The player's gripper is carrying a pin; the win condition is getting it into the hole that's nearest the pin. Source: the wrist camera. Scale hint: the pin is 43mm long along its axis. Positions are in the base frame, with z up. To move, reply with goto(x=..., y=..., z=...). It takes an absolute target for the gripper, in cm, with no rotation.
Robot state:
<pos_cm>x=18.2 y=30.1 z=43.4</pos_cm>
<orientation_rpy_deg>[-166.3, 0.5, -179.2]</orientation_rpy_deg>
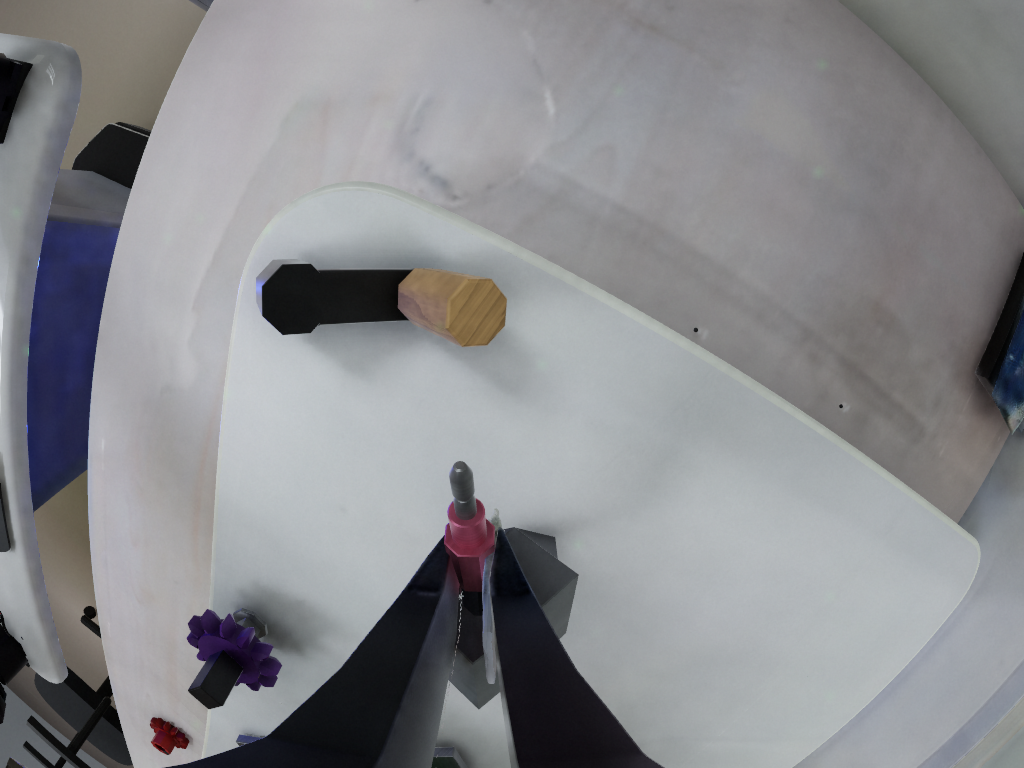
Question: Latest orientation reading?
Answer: [-166.3, 0.5, -179.2]
